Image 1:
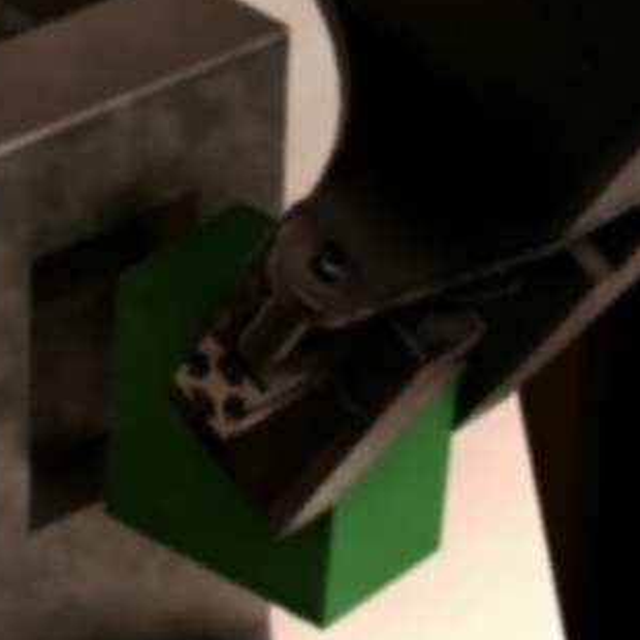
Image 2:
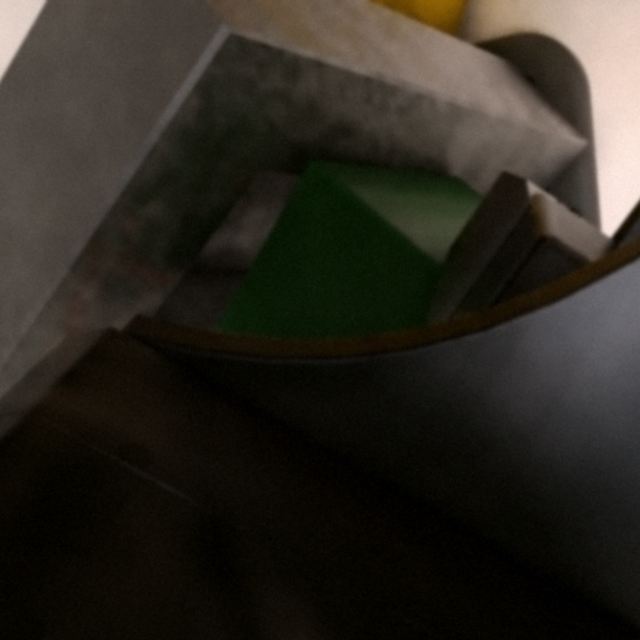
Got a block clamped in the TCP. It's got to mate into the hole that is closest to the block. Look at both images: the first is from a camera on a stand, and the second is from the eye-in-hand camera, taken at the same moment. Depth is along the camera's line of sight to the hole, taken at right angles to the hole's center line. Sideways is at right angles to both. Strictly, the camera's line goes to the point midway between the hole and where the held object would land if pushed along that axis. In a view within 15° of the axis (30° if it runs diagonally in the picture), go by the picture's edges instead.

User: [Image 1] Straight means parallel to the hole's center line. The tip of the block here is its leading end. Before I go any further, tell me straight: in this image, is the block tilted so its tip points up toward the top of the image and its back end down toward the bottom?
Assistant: No

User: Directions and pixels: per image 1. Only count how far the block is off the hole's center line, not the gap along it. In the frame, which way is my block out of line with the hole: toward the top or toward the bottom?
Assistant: top

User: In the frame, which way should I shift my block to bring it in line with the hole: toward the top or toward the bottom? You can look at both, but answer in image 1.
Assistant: bottom

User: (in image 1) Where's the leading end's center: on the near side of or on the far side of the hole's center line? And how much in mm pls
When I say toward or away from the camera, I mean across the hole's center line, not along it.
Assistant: 5.3 mm to the far side

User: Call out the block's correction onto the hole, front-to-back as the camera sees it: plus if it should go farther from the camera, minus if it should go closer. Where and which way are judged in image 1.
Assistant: -5.3 mm

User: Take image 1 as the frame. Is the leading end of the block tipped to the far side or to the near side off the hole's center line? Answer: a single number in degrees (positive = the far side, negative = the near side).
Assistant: -9

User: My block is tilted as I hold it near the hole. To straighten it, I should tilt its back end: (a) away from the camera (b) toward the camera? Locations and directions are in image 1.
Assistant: b
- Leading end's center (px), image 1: (171, 357)
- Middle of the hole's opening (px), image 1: (113, 362)
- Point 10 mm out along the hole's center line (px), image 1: (162, 392)
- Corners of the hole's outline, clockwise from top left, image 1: (30, 261), (198, 189), (192, 458), (29, 534)
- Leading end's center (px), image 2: (347, 244)
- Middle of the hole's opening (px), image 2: (302, 260)
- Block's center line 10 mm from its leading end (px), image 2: (397, 287)
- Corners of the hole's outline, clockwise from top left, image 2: (261, 170), (440, 196), (331, 323), (137, 336)
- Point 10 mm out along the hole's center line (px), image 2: (342, 311)
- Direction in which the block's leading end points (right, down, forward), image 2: [-0.73, -0.62, 0.30]
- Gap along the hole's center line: 3.8 mm
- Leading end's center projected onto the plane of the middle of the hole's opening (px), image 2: (331, 225)
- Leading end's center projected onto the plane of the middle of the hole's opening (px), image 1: (152, 346)

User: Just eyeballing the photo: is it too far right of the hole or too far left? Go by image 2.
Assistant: It's too far right.
